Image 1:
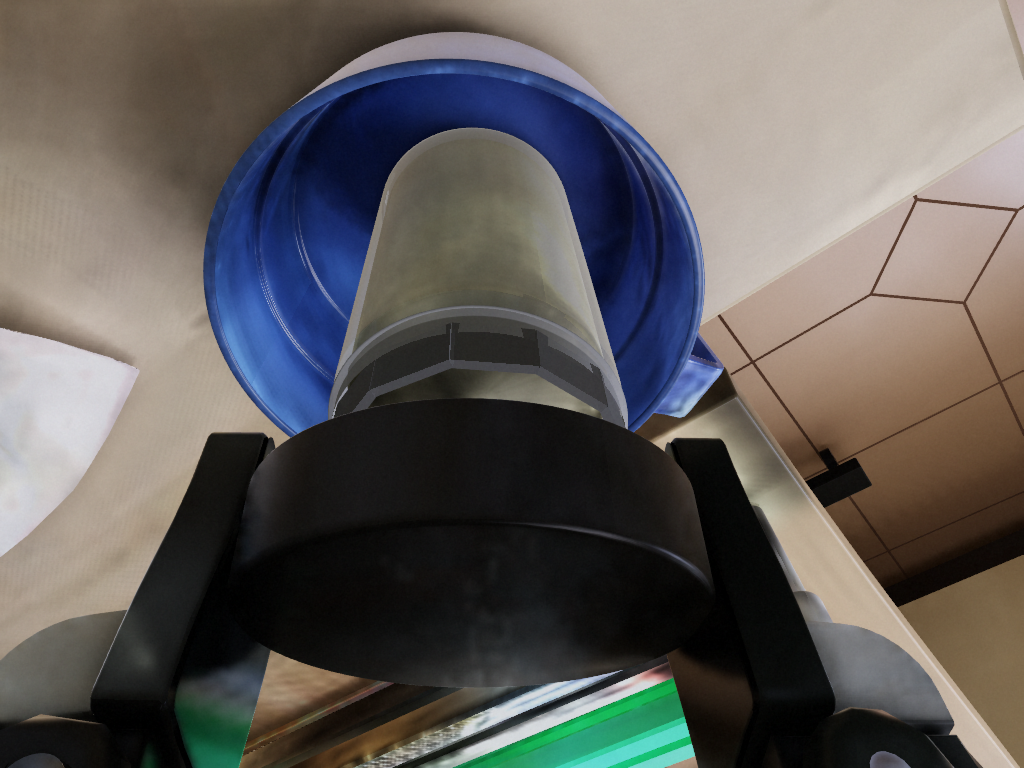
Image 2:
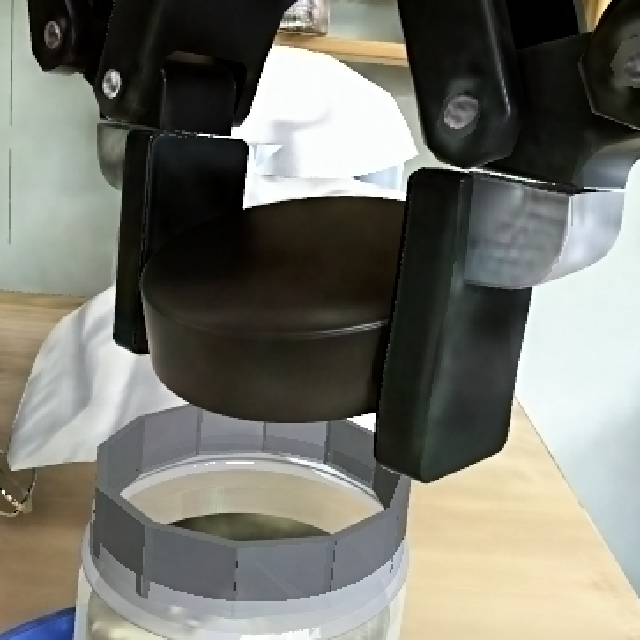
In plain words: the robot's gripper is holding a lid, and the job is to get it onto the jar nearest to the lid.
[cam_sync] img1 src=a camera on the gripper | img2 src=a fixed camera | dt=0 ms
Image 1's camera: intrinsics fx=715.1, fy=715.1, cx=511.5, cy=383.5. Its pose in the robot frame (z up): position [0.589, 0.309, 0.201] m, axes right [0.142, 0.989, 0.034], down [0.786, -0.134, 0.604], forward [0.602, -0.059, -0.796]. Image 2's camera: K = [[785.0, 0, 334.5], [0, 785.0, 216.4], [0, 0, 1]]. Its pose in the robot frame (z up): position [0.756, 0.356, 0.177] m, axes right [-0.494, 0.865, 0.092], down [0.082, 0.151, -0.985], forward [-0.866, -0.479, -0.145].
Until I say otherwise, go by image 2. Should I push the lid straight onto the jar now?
No. Tilt the lid's rear end 10 degrees right and 11 degrees to the far side, pivoting on its leading end. Shift the lid 7.4 mm left and 9.3 mm to the near side. Then slide it straight on.
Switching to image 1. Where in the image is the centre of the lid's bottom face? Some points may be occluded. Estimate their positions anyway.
[475, 519]
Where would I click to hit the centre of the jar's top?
[479, 483]
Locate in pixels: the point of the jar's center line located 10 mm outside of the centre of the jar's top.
[479, 534]
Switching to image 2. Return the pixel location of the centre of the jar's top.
[255, 459]
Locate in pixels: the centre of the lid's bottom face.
[316, 327]
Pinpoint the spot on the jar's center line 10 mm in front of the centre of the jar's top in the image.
[260, 394]
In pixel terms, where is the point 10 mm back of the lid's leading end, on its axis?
[310, 269]
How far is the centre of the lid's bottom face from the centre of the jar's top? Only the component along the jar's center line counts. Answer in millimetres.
17.9 mm
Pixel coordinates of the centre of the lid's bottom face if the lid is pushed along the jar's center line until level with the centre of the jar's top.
[306, 436]
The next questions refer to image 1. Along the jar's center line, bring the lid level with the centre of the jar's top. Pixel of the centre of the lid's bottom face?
[476, 423]
